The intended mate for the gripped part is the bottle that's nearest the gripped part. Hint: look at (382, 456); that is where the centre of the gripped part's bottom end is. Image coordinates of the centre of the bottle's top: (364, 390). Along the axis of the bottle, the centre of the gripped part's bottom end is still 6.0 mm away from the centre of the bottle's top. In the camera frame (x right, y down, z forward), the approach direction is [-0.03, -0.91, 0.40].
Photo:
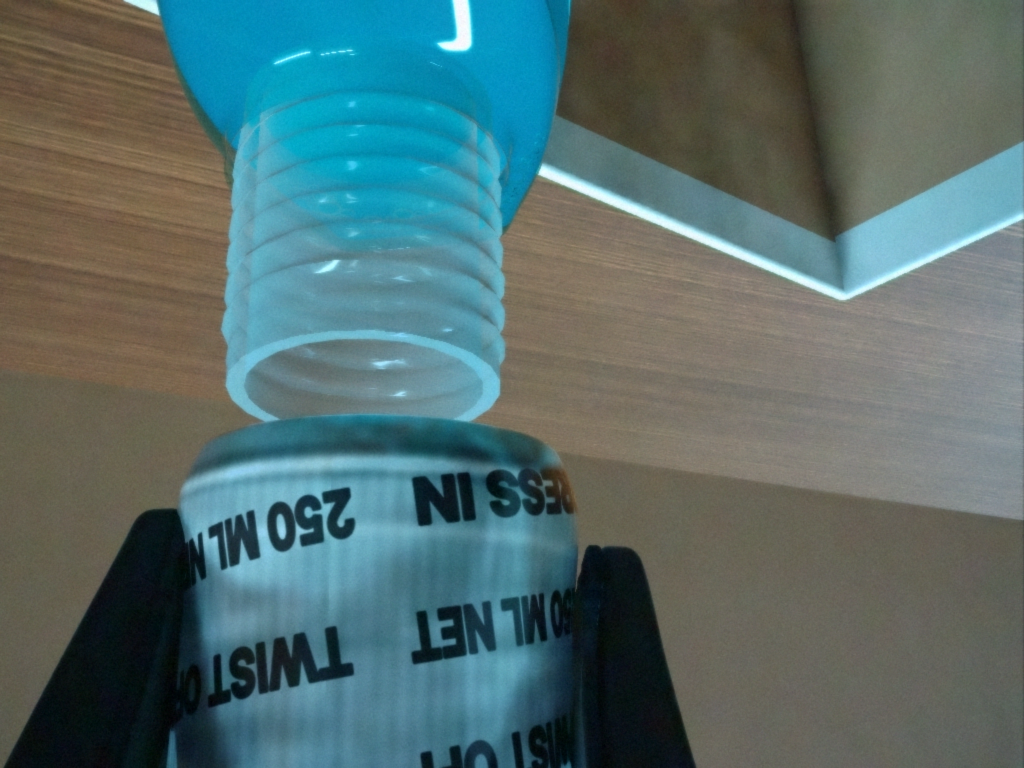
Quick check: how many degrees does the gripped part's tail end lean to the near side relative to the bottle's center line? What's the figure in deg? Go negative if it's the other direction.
-8
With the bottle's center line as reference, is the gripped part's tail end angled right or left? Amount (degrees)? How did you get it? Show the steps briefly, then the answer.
Leading end at (382, 456)
20 mm back along its center line: (376, 699)
If it were straight, that would be at (380, 696)
The difference has a component of 3.8 px left
At about 12.66 px/mm, that's 3.8 / 12.66 = 0.3 mm
Its tail end leans asin(0.3 / 20) = 1° that way, so its leading end points right
So: left, 1°
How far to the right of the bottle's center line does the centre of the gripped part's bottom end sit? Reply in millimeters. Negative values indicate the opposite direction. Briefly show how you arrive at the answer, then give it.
Leading end at (382, 456), bottle at (364, 390)
Gap along the axis ≈ 6.0 mm
Pushed straight on, it lands at (383, 392)
Its miss has a component of 18.3 px right
Scale that way ≈ 11.59 px/mm
Offset = 18.3 / 11.59 = 1.6 mm
So: +1.6
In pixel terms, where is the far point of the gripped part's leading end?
(381, 492)
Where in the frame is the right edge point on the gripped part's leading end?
(565, 460)
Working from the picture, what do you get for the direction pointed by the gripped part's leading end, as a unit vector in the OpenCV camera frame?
[0.00, -0.96, 0.28]
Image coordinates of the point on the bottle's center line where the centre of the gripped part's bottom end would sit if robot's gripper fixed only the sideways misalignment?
(363, 455)
